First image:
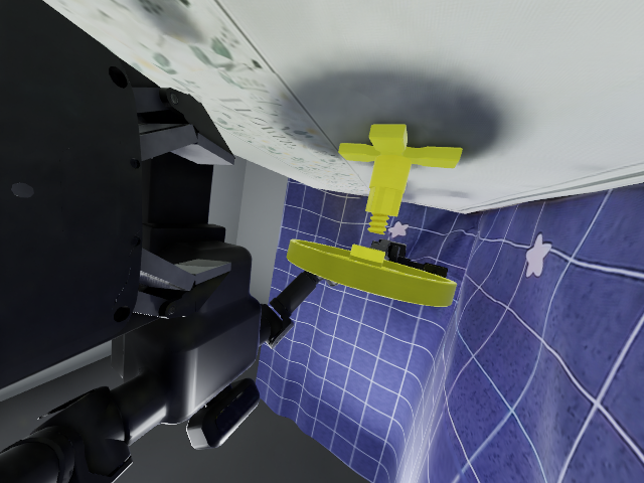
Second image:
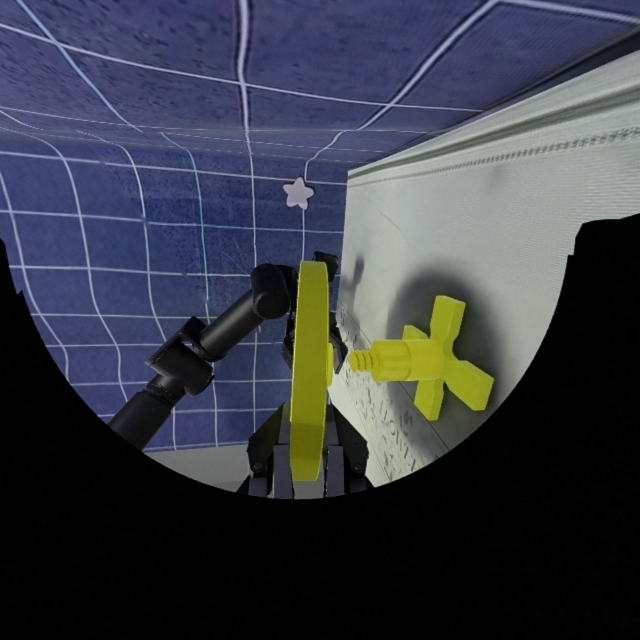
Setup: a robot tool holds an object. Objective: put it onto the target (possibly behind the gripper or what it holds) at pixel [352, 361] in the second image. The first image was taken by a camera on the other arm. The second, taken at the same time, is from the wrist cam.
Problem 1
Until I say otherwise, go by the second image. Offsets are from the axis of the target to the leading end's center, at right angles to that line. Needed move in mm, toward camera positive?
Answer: 5 mm

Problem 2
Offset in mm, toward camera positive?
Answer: -5 mm

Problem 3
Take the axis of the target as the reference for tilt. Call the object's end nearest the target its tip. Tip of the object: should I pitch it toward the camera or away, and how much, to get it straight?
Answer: Away, 7°

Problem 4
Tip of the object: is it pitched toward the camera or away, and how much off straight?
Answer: Toward, 7°

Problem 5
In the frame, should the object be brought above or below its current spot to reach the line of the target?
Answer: Above

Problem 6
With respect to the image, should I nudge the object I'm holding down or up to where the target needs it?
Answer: up

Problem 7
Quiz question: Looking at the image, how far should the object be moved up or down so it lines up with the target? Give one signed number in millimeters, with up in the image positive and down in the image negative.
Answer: +3 mm

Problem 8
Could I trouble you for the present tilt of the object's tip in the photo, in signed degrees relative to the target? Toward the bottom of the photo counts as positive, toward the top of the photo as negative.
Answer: +4°

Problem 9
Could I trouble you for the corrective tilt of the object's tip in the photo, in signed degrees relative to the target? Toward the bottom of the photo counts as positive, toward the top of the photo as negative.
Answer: -4°
